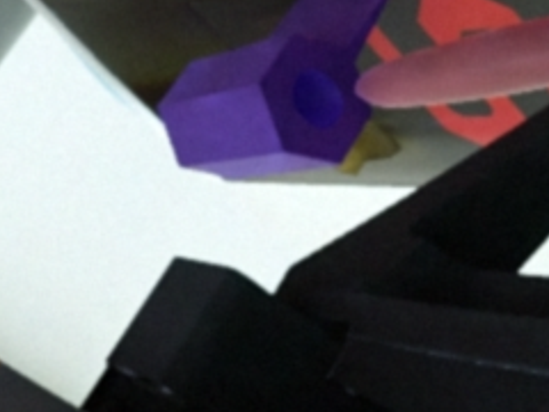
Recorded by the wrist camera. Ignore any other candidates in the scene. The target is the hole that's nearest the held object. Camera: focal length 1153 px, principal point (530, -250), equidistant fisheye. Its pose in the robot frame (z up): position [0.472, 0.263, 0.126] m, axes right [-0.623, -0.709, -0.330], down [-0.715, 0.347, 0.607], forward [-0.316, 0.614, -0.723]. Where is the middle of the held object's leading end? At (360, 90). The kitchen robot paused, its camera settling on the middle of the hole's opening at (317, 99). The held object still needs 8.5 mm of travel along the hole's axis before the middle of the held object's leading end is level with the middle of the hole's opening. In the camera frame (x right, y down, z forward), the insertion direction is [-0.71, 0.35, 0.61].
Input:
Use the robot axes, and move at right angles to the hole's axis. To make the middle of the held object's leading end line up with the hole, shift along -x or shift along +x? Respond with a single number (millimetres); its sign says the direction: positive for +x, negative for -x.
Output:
3.1

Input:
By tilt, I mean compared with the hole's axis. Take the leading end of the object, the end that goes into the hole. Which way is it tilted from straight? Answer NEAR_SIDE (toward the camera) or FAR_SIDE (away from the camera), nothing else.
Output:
FAR_SIDE

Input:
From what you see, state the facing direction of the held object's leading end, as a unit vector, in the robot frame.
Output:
[-0.02, 1.00, -0.04]

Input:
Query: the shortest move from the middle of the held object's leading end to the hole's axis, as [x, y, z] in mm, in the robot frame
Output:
[3.1, 0.0, 3.1]

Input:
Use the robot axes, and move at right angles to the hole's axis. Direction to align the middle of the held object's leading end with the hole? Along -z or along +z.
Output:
+z

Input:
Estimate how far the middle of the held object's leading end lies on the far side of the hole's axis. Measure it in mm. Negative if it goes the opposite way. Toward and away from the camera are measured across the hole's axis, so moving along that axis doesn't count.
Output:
4.4

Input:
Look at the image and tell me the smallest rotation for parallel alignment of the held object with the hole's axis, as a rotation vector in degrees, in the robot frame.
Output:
[2, 0, -1]

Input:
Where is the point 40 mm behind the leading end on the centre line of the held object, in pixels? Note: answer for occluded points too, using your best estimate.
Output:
(496, 62)

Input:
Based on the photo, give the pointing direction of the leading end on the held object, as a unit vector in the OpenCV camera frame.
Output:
[-0.69, 0.34, 0.65]

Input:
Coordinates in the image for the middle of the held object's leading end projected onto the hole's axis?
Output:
(343, 93)

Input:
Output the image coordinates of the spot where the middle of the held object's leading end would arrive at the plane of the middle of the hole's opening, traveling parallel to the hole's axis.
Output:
(335, 96)

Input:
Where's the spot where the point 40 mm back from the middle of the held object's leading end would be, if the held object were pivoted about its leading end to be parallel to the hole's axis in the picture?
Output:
(501, 58)
